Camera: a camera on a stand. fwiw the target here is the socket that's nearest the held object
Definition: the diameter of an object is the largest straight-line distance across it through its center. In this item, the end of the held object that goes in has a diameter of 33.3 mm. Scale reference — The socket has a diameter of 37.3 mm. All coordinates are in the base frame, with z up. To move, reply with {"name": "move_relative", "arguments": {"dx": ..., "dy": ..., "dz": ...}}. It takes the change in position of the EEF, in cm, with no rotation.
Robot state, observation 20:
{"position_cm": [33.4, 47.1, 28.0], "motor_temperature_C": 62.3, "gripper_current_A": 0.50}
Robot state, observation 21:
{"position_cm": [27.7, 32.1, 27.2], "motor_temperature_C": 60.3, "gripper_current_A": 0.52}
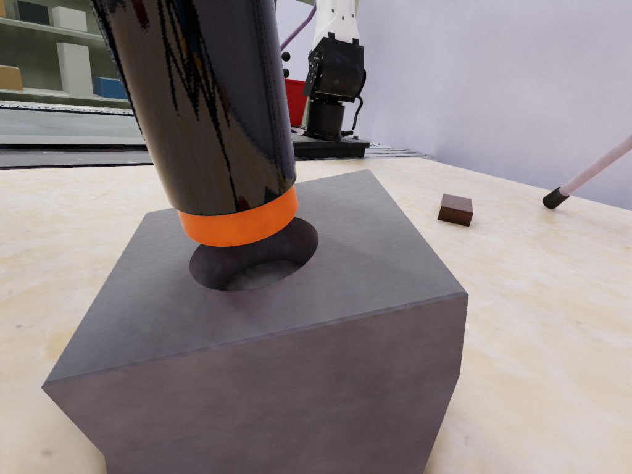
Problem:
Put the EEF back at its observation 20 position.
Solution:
{"name": "move_relative", "arguments": {"dx": 5.7, "dy": 15.0, "dz": 0.8}}
